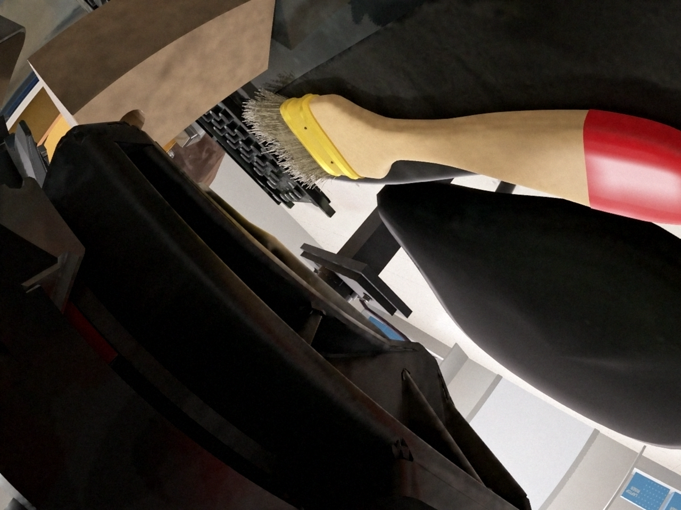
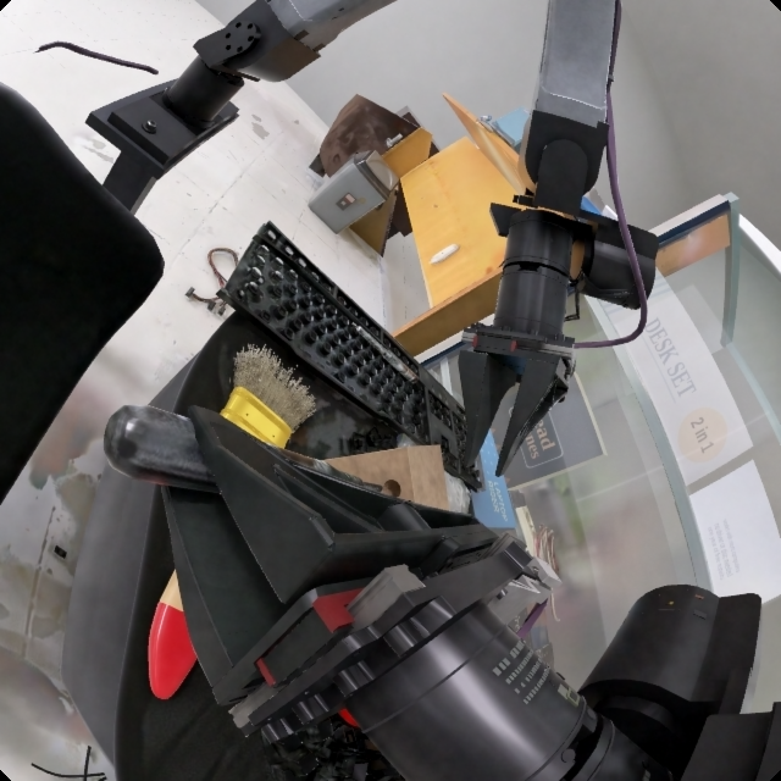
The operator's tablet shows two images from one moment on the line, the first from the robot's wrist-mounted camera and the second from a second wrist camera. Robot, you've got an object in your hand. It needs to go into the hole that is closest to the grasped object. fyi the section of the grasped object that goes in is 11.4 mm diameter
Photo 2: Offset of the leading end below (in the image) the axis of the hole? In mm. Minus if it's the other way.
-2.4

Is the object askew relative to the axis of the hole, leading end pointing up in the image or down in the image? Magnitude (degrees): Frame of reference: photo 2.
10° down

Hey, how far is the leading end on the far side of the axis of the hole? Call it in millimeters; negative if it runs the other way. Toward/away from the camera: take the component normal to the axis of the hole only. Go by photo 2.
0.3

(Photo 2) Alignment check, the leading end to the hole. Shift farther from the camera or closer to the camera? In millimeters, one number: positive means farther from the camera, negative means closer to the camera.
-0.3
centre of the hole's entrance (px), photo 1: x=130, y=125
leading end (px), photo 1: x=151, y=146
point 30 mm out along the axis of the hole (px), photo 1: x=181, y=174
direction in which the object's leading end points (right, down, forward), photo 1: [-0.69, -0.71, -0.17]
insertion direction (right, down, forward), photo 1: [-0.76, -0.65, -0.01]
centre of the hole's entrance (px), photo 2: x=391, y=489
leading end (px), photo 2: x=379, y=488
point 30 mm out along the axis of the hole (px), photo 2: x=362, y=496
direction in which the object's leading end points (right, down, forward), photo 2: [0.52, 0.29, 0.80]
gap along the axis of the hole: 12.0 mm
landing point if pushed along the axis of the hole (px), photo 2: x=390, y=486
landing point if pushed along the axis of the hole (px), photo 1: x=133, y=128
